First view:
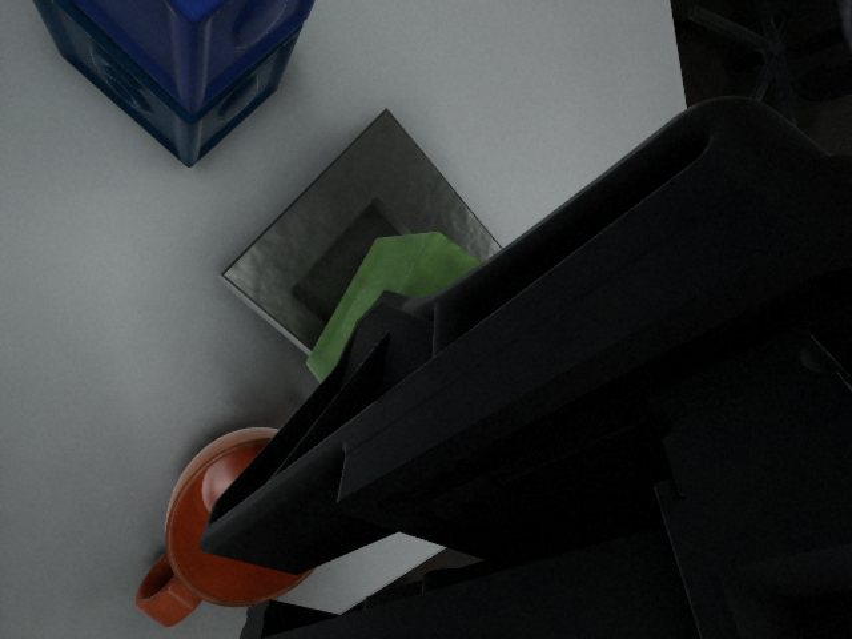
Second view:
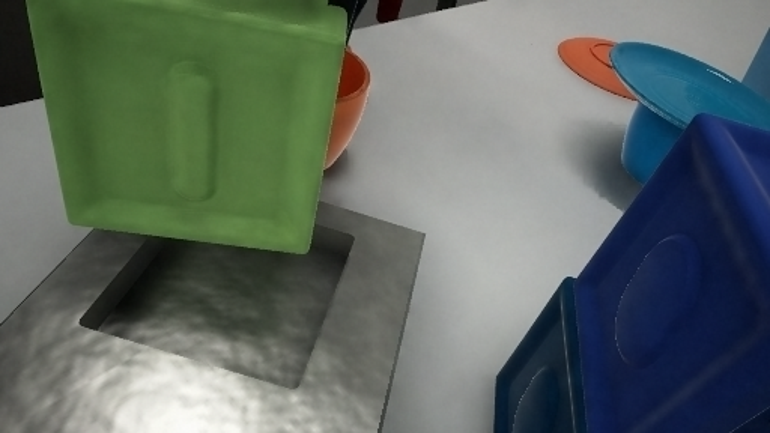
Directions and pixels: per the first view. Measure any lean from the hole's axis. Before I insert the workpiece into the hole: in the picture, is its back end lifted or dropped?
Dropped
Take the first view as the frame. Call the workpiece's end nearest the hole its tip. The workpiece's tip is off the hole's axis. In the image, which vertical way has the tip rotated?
Up
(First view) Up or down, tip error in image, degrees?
Up 6°
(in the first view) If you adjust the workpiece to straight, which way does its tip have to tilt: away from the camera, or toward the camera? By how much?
Toward the camera, 4 degrees
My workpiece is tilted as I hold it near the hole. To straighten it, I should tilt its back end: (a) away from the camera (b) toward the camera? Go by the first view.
a
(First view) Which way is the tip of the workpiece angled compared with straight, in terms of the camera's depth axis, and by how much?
Away from the camera, 4°
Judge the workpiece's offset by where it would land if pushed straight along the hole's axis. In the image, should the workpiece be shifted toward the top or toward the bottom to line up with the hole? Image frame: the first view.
Toward the top
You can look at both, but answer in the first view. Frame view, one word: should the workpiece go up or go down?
up
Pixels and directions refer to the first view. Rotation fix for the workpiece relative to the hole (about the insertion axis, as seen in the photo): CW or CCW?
CW
